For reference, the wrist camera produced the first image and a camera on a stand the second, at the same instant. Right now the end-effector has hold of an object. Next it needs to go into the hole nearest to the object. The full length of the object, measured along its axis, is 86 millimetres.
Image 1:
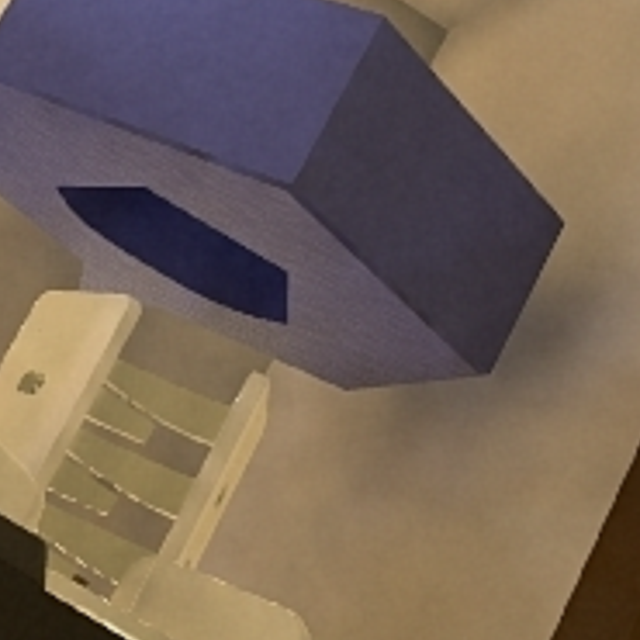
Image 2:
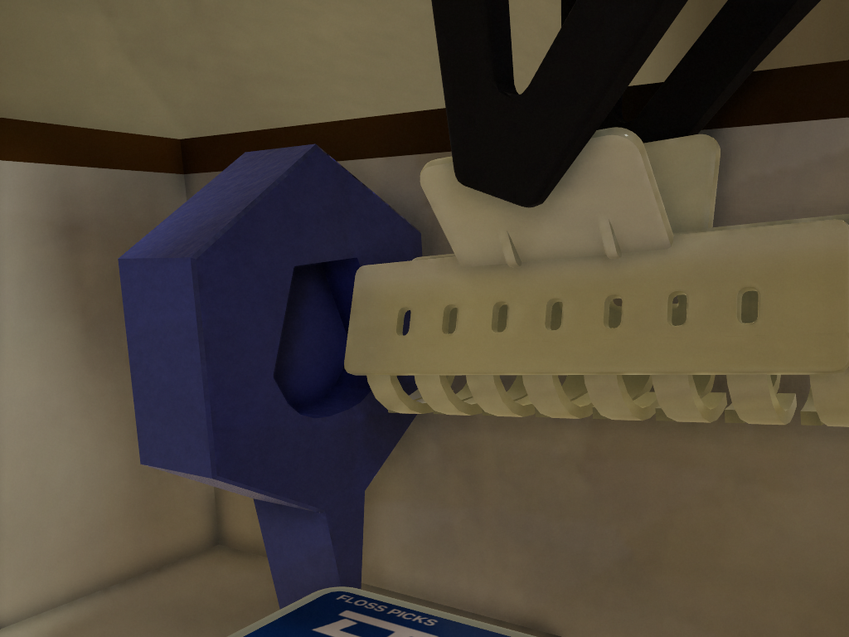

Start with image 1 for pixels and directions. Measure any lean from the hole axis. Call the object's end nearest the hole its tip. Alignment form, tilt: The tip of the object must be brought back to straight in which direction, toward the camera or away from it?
The tip must be brought back 4° toward the camera.
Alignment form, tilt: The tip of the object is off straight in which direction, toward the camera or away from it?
The tip is off straight by 4° away from the camera.
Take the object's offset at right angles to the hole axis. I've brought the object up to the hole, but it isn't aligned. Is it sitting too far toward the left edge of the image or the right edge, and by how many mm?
The right edge, 4.4 mm
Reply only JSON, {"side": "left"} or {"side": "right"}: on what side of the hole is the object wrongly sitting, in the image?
{"side": "right"}
